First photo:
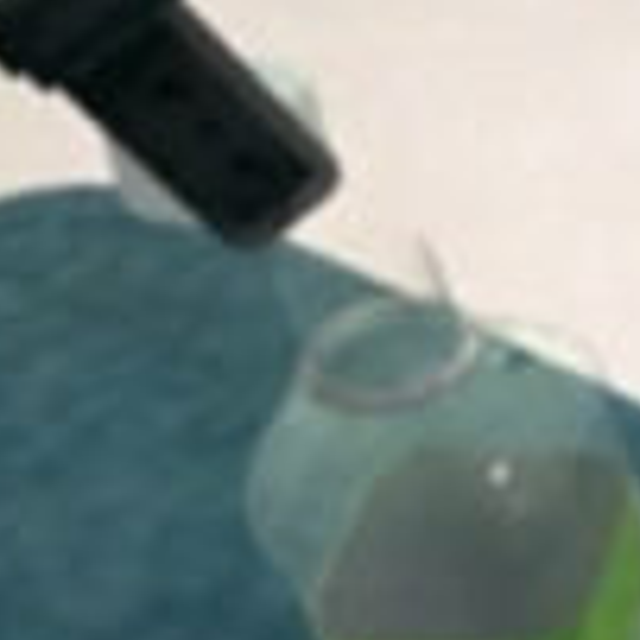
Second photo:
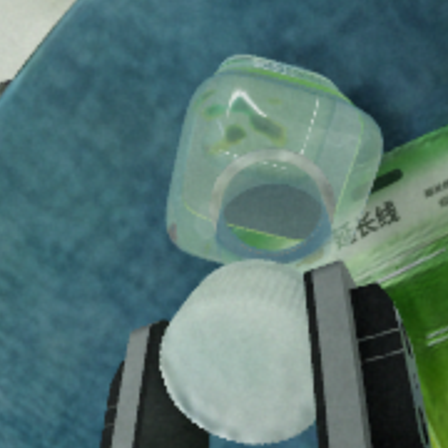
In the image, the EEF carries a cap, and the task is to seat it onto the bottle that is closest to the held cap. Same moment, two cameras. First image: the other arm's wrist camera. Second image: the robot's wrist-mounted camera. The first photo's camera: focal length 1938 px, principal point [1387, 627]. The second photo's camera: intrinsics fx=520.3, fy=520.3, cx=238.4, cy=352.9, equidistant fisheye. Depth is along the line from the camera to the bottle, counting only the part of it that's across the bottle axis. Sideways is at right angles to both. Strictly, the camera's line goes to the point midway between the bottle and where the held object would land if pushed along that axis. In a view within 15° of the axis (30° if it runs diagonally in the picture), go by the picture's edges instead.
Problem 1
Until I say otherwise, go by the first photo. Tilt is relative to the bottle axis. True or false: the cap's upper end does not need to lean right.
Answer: true

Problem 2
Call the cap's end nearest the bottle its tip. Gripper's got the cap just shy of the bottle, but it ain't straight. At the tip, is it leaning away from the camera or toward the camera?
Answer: Toward

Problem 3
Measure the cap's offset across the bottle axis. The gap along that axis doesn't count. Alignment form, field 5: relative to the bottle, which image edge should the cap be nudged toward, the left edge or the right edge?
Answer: Right edge

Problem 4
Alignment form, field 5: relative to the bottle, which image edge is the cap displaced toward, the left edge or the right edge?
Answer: Left edge

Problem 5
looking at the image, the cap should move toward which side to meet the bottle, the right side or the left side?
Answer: the right side
